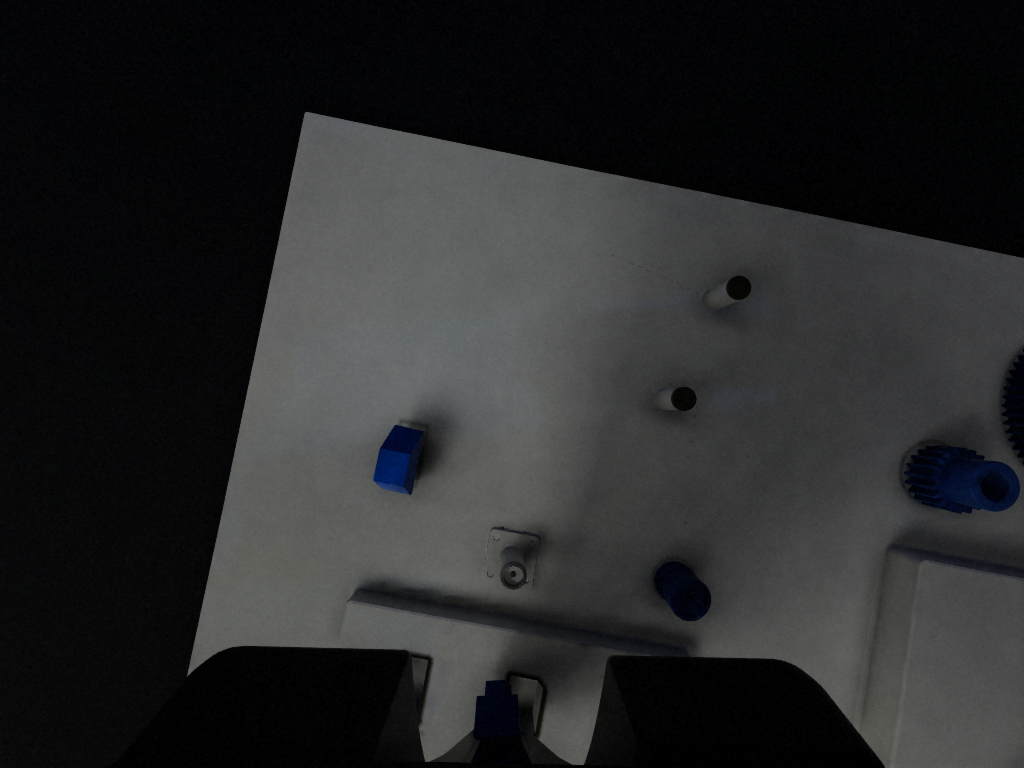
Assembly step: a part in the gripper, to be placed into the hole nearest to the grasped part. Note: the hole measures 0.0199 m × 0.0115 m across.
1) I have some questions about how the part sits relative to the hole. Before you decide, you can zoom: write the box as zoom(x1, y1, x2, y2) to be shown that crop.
zoom(410, 588, 590, 768)
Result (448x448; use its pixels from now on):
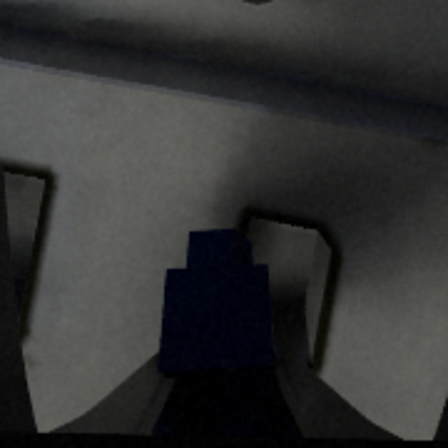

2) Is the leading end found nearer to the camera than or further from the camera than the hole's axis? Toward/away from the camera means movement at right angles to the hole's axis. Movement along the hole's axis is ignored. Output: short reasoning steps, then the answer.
Leading end at x=223, y=295, hole at x=280, y=301
Gap along the axis ≈ 5.3 mm
Pushed straight in, it lands at x=224, y=267
Its miss has a component of 37.3 px nearer to the camera
Scale that way ≈ 7.8 px/mm
Offset = 37.3 / 7.8 = 4.8 mm
Answer: nearer

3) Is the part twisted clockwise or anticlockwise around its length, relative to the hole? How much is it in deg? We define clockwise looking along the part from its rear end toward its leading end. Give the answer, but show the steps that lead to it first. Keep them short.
Across its leading end, its midline runs from x=192, y=297 to x=255, y=293
Matched to the hole, that would run from x=192, y=290 to x=255, y=301
So it's rolled about 14° anticlockwise
Answer: anticlockwise, 14°

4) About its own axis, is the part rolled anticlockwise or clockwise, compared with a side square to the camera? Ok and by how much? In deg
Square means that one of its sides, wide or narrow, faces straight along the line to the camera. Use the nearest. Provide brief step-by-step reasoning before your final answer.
Across its leading end, its midline runs from x=192, y=297 to x=255, y=293
Square to the camera, that would run from x=192, y=295 to x=255, y=295
So it's rolled about 4° anticlockwise
Answer: anticlockwise, 4°

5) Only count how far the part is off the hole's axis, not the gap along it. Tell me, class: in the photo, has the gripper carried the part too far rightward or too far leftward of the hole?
It has carried it too far leftward.

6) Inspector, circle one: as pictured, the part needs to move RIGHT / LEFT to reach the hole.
Right

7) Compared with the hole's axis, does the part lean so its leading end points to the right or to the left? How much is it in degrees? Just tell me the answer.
0°

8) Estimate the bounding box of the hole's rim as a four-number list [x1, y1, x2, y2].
[226, 221, 330, 381]

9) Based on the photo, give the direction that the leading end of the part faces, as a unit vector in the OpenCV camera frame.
[-0.02, 0.02, 1.00]

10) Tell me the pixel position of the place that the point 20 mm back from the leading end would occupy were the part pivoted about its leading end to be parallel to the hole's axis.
x=223, y=423

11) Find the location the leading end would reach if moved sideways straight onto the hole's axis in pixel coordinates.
x=282, y=331

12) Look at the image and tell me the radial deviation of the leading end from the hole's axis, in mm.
8.6 mm
